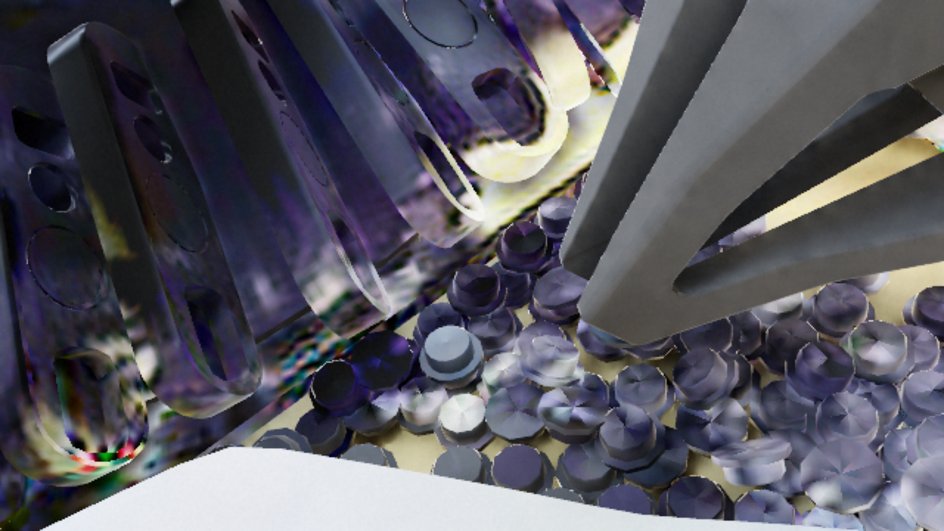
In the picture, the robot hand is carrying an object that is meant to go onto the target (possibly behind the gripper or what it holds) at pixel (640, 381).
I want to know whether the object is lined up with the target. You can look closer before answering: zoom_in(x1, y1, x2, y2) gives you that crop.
zoom_in(550, 290, 710, 450)
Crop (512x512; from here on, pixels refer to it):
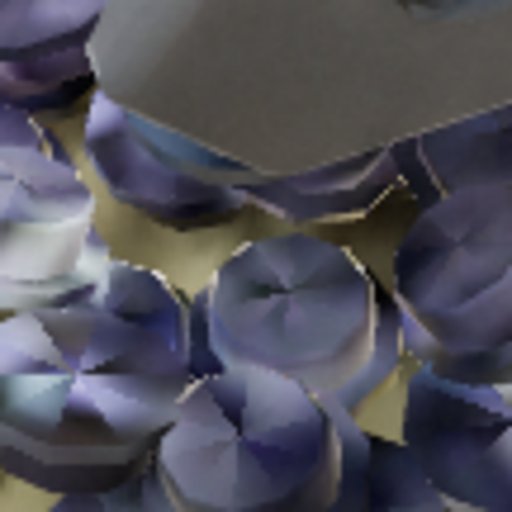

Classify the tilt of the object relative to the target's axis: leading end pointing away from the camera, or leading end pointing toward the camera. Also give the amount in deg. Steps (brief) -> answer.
If it were straight, the object would be seen about 41° from end-on
It's seen about 41° from end-on
Its top leans 41 - 41 = 0°
Answer: 0 degrees

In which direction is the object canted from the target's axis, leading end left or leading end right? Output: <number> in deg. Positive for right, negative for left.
-2

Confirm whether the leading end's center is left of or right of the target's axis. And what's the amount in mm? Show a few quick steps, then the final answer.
Leading end at (239, 93), target at (289, 292)
Gap along the axis ≈ 18.4 mm
Pushed straight on, it lands at (262, 295)
Its miss has a component of 26.8 px left
Scale that way ≈ 17.1 px/mm
Offset = 26.8 / 17.1 = 1.6 mm
Answer: Left, 1.6 mm
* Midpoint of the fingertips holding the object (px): (141, 37)
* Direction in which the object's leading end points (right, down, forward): [0.15, 0.70, 0.70]
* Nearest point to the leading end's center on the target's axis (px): (268, 89)
